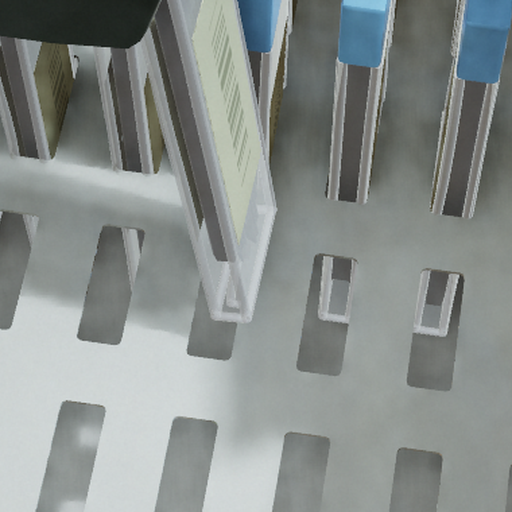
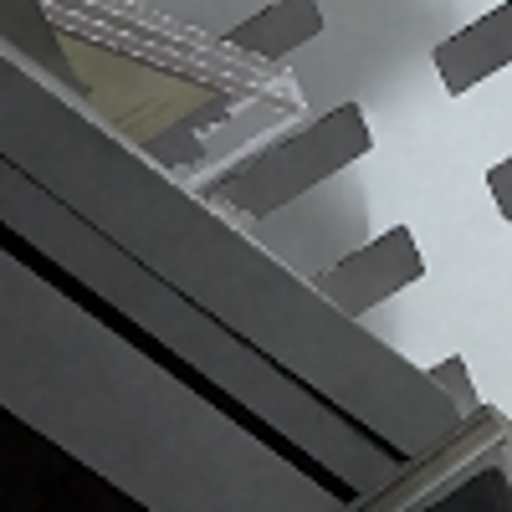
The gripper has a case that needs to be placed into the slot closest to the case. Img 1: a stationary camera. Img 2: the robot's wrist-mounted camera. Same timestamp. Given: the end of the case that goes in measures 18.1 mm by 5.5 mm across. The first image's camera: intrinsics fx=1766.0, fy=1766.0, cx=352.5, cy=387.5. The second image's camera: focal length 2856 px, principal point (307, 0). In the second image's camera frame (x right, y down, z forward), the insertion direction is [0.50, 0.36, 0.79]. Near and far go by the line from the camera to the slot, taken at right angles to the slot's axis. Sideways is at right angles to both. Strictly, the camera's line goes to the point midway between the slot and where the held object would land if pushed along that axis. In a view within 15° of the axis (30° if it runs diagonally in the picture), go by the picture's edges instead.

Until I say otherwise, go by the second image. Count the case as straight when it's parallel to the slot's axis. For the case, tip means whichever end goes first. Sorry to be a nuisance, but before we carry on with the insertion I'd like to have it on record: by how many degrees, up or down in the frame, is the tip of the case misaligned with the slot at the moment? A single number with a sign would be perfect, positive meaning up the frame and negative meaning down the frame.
+6°

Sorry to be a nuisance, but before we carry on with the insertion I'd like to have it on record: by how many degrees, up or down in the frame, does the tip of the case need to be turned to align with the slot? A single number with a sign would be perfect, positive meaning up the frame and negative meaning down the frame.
-6°

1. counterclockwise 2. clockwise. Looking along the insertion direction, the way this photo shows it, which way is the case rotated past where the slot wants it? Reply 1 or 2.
2

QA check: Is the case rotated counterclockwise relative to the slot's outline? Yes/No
No

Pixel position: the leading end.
(228, 141)

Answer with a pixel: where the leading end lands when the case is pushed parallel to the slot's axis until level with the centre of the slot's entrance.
(256, 158)

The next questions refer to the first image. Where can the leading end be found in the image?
(245, 264)

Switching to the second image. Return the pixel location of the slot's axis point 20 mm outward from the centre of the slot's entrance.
(174, 99)

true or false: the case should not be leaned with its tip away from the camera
true

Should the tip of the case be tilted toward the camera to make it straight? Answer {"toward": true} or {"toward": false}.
{"toward": true}

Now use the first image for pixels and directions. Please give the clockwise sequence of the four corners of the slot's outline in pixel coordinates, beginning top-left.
(208, 237), (253, 243), (230, 362), (184, 355)

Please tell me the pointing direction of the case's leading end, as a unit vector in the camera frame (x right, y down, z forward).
[0.08, 0.51, 0.86]

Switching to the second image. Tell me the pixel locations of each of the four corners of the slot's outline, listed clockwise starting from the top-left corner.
(202, 192), (355, 96), (376, 147), (221, 244)

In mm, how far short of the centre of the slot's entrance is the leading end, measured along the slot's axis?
5 mm

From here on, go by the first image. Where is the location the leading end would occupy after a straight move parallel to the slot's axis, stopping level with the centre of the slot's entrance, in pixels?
(245, 285)

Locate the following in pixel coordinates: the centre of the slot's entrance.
(219, 298)

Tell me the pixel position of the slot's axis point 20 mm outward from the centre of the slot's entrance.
(215, 214)

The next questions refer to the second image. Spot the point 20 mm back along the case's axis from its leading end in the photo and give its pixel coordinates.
(109, 98)

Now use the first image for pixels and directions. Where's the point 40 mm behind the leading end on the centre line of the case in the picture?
(197, 51)

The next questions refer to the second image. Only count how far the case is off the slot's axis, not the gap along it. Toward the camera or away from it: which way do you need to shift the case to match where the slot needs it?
Toward

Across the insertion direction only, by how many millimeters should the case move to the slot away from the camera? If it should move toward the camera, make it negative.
-4 mm

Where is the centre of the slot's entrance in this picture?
(288, 170)
